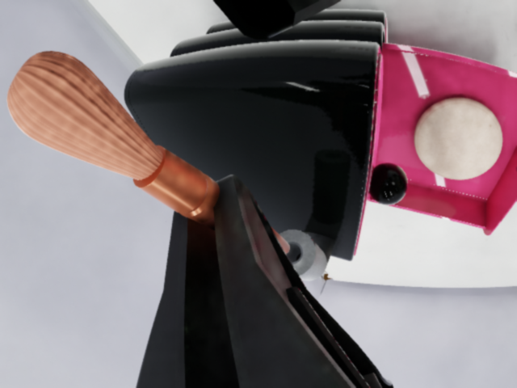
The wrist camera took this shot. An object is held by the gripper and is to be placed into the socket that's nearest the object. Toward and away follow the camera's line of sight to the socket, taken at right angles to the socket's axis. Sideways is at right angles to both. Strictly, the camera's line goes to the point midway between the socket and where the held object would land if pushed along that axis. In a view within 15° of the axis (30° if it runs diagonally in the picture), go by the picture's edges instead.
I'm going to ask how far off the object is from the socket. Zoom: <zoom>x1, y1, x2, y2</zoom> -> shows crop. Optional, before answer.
<zoom>250, 220, 350, 320</zoom>
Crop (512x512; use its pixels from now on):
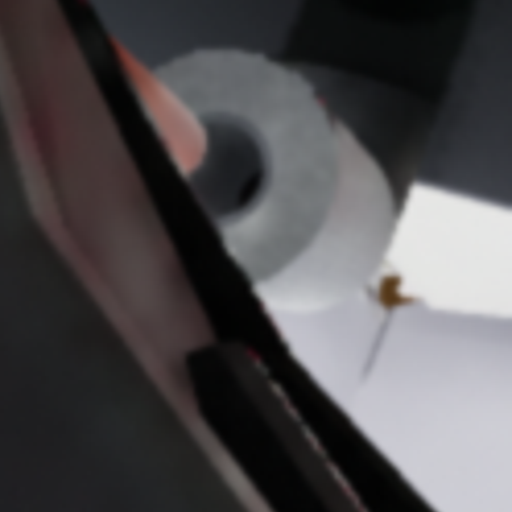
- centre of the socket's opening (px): (215, 169)
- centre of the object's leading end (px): (180, 146)
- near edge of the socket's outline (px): (256, 193)
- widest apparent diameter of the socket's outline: 98 px
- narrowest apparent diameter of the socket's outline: 93 px
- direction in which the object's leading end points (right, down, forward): [0.38, 0.37, 0.85]
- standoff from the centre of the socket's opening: 20.2 mm
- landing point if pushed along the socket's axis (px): (227, 174)

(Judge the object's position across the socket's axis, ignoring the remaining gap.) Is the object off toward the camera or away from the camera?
toward the camera

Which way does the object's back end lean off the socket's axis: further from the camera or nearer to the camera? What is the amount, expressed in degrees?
Hard to tell from this view: somewhere between 13° nearer and 25° further. I'd look again from closer, or from another side.
